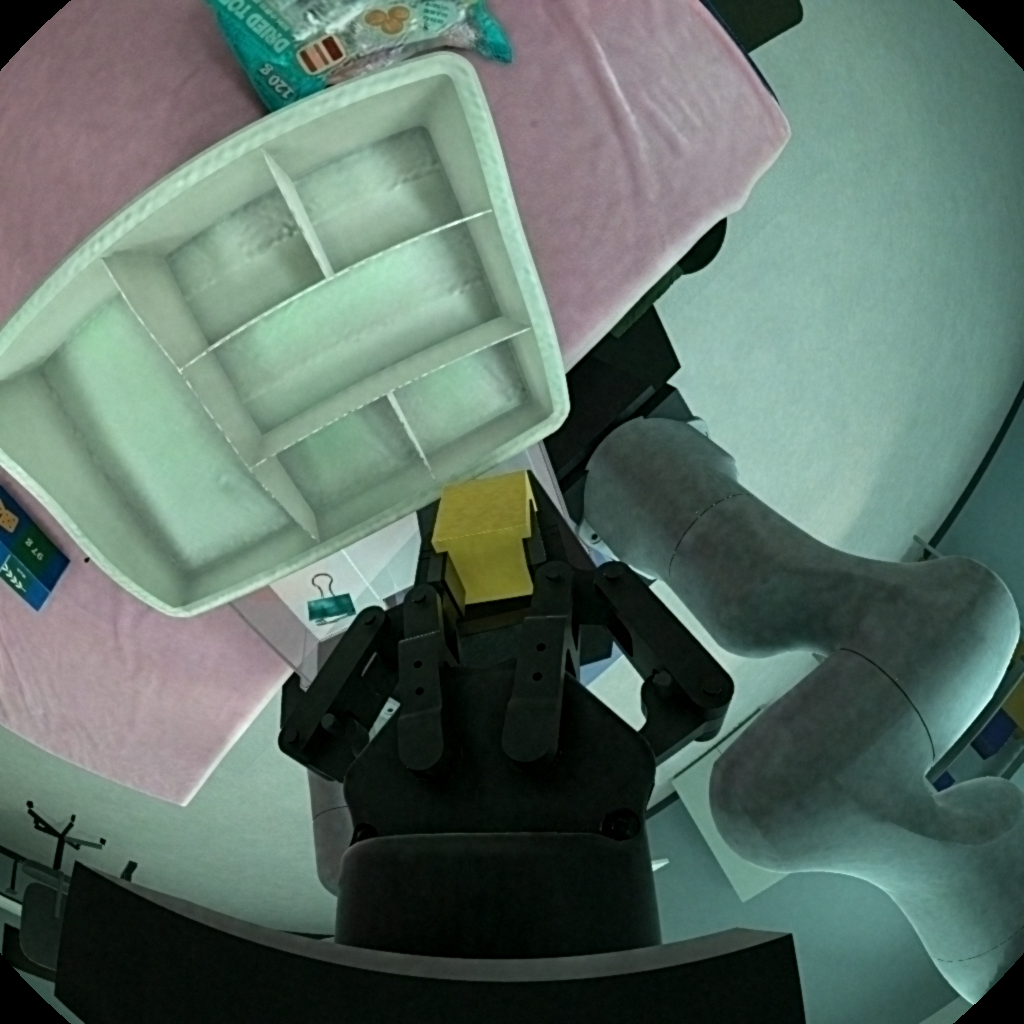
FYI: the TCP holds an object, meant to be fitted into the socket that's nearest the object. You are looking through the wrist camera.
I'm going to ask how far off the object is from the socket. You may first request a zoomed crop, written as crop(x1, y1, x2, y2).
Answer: crop(370, 470, 590, 690)
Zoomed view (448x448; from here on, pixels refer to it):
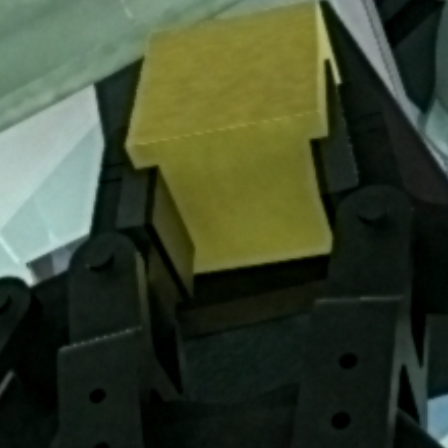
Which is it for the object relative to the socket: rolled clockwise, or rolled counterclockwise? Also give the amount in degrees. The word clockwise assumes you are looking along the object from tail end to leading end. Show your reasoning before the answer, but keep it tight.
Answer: Across its leading end, its midline runs from (194, 212) to (357, 185)
Matched to the socket, that would run from (195, 229) to (352, 169)
So it's rolled about 17° clockwise
=> 17 degrees clockwise
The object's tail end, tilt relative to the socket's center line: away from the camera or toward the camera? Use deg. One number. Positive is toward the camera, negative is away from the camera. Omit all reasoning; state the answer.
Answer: 4
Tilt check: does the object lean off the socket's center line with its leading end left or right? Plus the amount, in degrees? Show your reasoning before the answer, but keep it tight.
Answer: Leading end at (274, 199)
30 mm back along its center line: (234, 89)
If it were straight, that would be at (262, 77)
The difference has a component of 30.1 px left
At about 5.27 px/mm, that's 30.1 / 5.27 = 5.7 mm
Its tail end leans asin(5.7 / 30) = 11° that way, so its leading end points right
=> 11 degrees right
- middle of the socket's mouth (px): (243, 236)
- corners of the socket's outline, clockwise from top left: (148, 202), (302, 170), (351, 273), (175, 313)
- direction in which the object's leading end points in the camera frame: [0.24, 0.77, 0.59]
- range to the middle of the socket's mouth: 20.7 cm
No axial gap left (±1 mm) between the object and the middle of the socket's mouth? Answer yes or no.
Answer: no
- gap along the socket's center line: 10.9 mm
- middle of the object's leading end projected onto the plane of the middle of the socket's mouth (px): (277, 238)
